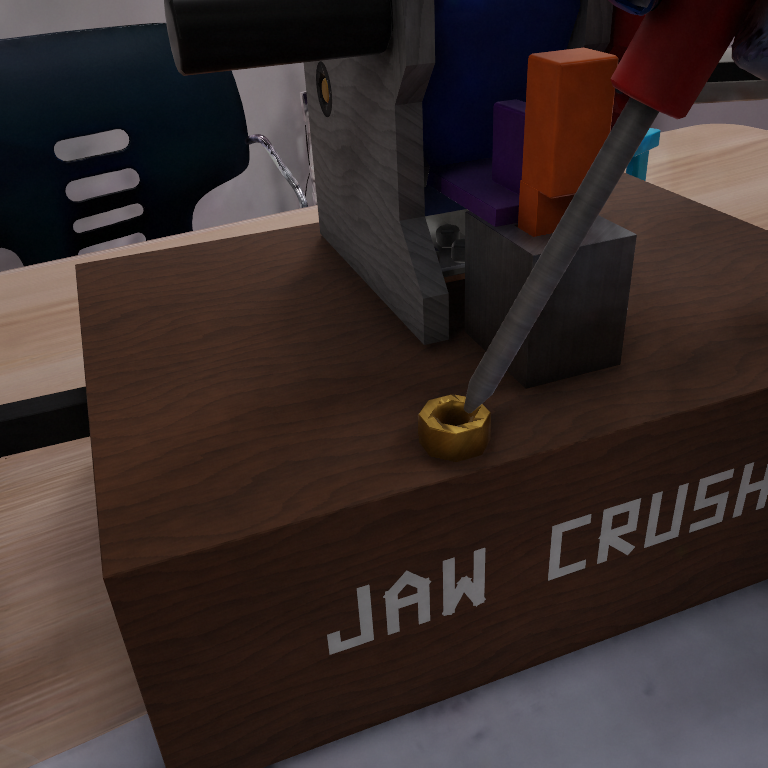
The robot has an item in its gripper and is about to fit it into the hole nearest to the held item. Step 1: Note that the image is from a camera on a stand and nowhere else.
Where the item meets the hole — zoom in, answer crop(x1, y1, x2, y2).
crop(370, 300, 550, 480)
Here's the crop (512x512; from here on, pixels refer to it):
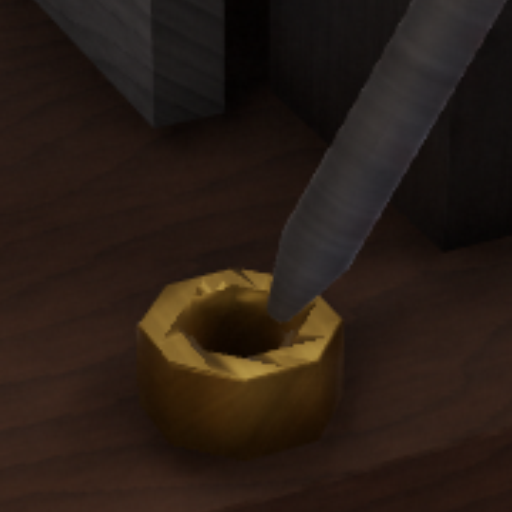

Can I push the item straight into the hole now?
No. Tilt the item's tail end 26° left, pivoting on its bottom. Move the item 3 mm left and 4 mm away from the camera. Then push it straight in.

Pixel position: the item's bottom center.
(276, 316)

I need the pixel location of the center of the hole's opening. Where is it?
(239, 321)

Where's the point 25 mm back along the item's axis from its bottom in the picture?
(423, 62)

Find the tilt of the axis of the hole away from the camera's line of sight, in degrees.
57°

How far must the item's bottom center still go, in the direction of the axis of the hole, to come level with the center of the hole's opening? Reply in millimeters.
3 mm

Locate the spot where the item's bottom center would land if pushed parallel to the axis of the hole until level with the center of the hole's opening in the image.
(276, 346)
